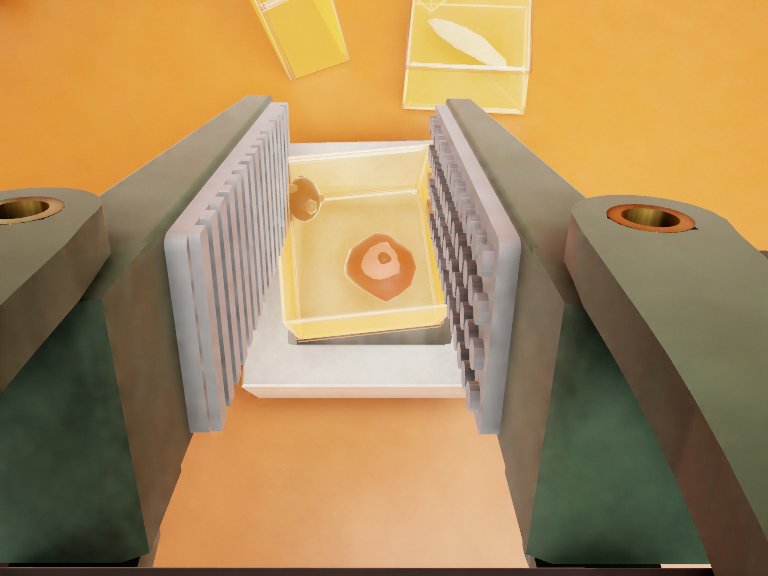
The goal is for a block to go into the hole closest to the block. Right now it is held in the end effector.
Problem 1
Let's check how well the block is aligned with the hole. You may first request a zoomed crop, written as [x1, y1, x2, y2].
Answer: [220, 100, 540, 420]
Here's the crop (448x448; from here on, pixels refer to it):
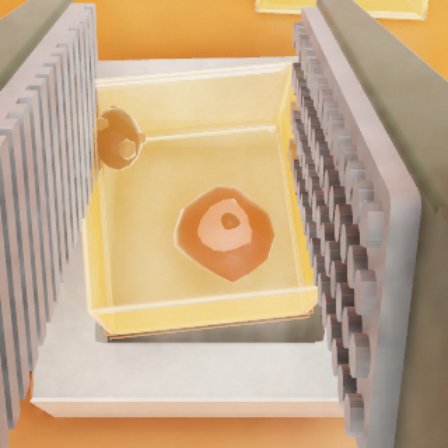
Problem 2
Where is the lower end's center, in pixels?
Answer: [198, 226]
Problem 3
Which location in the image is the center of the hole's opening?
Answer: [210, 226]
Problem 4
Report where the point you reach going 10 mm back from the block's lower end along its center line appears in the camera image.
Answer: [197, 198]
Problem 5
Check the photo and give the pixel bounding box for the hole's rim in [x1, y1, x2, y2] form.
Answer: [94, 117, 324, 343]
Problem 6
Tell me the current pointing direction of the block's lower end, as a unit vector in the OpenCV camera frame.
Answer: [-0.02, 0.33, 0.94]
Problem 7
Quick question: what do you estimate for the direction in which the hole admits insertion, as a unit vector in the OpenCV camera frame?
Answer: [0.05, 0.30, 0.95]
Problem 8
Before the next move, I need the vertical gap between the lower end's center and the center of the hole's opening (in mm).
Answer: 2.6
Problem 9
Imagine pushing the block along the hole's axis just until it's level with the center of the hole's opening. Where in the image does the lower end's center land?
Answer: [199, 232]
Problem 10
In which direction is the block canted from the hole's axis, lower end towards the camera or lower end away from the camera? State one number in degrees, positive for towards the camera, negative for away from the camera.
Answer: 0
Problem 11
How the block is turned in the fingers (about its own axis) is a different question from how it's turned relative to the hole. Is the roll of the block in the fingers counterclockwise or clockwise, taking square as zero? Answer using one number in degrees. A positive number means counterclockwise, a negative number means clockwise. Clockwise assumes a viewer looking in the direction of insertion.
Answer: 7
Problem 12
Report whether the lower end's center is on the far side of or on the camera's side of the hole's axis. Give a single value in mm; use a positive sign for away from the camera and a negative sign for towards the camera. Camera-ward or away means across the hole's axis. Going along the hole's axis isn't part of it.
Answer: -0.5
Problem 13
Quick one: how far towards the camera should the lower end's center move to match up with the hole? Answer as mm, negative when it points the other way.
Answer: -0.5
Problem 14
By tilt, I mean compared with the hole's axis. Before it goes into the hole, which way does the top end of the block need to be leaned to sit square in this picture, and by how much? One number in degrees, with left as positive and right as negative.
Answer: 4°
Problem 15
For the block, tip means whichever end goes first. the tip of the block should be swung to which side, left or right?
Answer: right
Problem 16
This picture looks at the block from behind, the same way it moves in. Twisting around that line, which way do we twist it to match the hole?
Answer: Clockwise.
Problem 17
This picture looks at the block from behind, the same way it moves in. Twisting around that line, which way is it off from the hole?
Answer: Counterclockwise.
